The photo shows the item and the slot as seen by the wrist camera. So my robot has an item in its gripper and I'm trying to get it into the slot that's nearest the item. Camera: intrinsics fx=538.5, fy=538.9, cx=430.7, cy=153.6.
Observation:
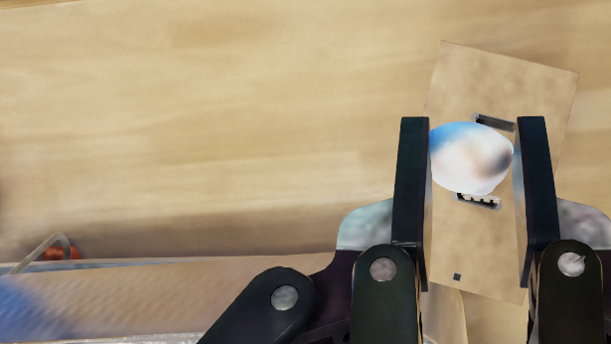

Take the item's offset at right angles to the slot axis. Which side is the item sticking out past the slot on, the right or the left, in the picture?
right
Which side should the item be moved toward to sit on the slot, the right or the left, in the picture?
left
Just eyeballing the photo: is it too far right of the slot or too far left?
It's too far right.
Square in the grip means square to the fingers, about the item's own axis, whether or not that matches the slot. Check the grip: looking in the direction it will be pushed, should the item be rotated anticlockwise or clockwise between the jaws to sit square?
It should be rotated anticlockwise between the jaws.
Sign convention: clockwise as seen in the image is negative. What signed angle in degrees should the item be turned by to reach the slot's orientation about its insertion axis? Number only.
-7.9
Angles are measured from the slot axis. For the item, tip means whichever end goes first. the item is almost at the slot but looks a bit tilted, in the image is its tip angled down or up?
its tip is angled down.
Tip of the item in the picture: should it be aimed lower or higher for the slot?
higher
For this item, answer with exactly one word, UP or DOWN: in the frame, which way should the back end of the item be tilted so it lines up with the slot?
DOWN
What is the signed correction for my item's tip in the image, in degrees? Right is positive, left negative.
-2.9°
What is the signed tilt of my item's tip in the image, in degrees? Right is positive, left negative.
2.9°
